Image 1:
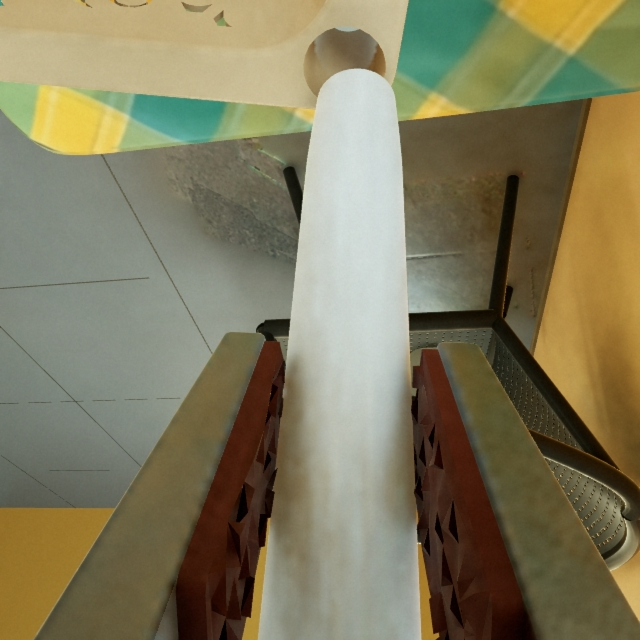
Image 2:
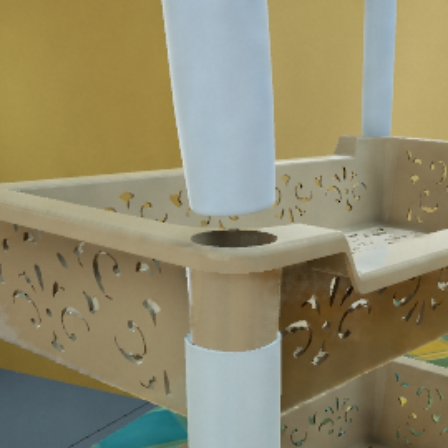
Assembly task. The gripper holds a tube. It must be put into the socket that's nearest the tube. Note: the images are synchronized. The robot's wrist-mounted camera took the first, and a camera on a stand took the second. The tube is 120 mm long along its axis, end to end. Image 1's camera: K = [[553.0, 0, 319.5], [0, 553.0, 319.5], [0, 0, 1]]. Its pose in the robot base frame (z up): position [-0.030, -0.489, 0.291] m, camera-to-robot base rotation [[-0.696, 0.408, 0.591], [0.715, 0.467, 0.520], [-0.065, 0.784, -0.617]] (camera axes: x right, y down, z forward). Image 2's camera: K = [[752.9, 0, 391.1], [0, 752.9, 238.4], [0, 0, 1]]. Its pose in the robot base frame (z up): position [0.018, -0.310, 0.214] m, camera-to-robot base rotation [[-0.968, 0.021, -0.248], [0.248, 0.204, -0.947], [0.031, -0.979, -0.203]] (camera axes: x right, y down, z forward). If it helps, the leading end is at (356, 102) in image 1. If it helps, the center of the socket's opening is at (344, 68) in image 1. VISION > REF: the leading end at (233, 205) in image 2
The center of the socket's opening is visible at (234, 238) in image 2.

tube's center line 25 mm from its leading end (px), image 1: (353, 197)
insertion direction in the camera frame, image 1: [0.06, -0.78, 0.62]
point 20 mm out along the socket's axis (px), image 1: (340, 126)

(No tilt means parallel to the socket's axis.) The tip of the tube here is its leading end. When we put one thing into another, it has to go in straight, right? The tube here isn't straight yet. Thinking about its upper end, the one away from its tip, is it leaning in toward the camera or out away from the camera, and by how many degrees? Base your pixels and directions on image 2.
In toward the camera, 5 degrees.

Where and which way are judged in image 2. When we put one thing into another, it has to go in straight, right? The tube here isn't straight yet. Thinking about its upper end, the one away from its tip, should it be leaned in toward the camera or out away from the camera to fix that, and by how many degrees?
Out away from the camera, 5 degrees.
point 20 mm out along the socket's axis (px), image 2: (233, 131)

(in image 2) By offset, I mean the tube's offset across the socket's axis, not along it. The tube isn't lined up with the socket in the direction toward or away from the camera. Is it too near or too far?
Too near

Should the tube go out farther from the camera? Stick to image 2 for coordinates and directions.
Yes

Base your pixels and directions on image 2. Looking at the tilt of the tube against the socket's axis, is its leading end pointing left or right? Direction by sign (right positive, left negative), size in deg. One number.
4

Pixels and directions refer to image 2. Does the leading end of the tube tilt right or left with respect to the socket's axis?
right
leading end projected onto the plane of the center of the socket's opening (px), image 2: (233, 243)
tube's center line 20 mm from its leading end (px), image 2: (223, 94)
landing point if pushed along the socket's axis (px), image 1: (356, 84)
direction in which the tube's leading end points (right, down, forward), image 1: [0.05, -0.85, 0.52]
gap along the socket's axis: 7.0 mm
